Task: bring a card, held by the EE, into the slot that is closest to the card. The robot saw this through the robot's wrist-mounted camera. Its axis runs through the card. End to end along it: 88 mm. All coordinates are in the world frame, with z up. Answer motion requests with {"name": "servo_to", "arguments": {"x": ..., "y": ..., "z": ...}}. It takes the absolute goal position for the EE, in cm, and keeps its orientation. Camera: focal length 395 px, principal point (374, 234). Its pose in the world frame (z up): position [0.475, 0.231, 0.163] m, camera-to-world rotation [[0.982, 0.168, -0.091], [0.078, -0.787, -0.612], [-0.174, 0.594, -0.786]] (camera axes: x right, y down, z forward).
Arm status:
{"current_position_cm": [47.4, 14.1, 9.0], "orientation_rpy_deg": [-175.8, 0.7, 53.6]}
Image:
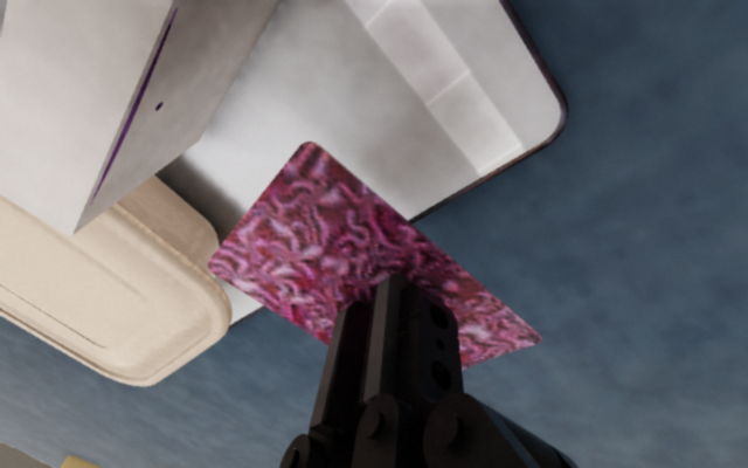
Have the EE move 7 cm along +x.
{"name": "servo_to", "arguments": {"x": 54.4, "y": 14.1, "z": 9.0}}
